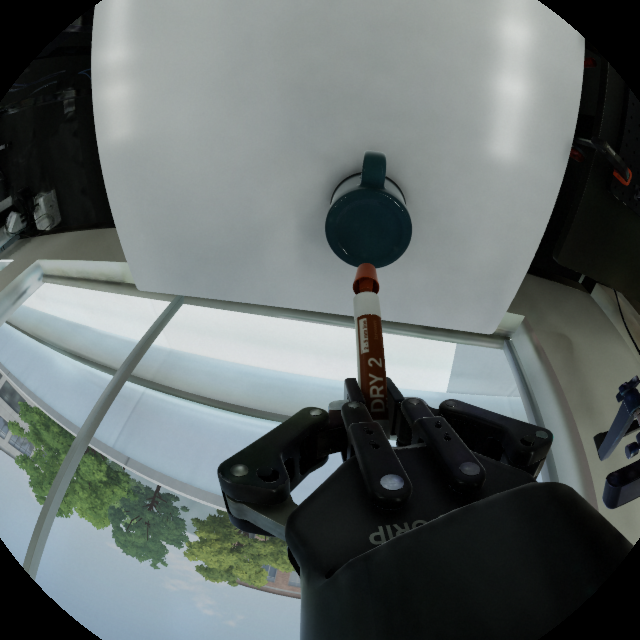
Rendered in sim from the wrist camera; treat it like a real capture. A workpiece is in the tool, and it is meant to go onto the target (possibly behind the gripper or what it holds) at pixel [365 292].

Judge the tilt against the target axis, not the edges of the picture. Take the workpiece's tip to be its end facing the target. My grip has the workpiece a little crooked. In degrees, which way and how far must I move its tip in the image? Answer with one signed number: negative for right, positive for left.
-7°

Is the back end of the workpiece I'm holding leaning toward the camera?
No.

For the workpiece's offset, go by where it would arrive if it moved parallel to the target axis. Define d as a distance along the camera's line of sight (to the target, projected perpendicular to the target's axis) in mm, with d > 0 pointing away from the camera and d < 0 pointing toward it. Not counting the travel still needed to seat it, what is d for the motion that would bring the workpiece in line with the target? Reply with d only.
-2

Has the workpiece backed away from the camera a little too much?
Yes

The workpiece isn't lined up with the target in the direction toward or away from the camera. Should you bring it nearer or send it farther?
Nearer
